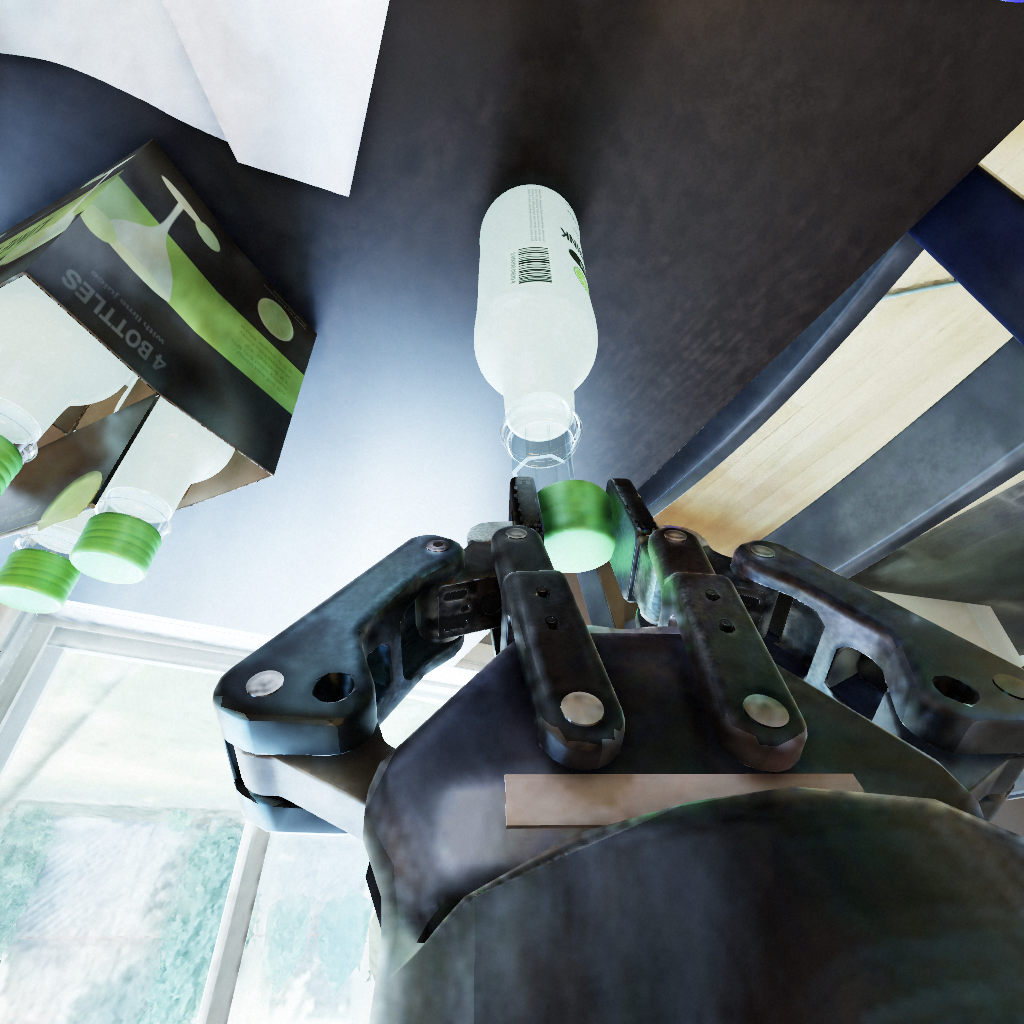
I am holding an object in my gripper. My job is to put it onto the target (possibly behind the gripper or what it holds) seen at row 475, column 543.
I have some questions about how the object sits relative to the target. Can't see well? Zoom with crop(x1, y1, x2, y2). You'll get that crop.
crop(500, 410, 670, 580)
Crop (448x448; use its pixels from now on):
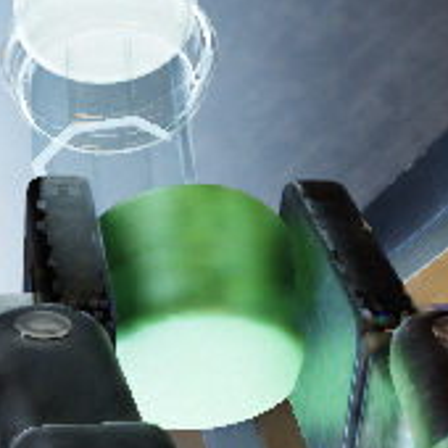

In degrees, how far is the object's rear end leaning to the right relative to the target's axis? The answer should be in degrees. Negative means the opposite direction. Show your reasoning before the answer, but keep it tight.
Leading end at [183, 250]
10 mm back along its center line: [190, 319]
If it were straight, that would be at [189, 319]
The difference has a component of 0.8 px to the right
At about 8.81 px/mm, that's 0.8 / 8.81 = 0.1 mm
Its rear end leans asin(0.1 / 10) = 1° that way, so its leading end points to the left
=> 1

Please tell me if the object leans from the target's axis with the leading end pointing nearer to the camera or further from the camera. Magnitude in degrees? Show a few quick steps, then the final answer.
If it were straight, the object would be seen about 52° from end-on
It's seen about 52° from end-on
Its rear end leans 52 - 52 = 0°
=> 0°

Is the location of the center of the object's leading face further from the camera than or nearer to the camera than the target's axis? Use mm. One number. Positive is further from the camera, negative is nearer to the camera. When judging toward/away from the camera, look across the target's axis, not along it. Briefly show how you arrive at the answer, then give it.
Leading end at [183, 250], target at [115, 173]
Gap along the axis ≈ 10.2 mm
Pushed straight on, it lands at [177, 185]
Its miss has a component of 17.4 px further from the camera
Scale that way ≈ 5.39 px/mm
Offset = 17.4 / 5.39 = 3.2 mm
=> 3.2

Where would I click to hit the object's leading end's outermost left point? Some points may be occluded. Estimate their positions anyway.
[76, 259]

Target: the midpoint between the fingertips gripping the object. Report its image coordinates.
[179, 252]

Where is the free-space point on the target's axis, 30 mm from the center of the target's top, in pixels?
[127, 380]

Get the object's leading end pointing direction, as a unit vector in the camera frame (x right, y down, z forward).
[-0.02, -0.79, 0.61]

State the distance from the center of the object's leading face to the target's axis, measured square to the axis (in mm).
8.1
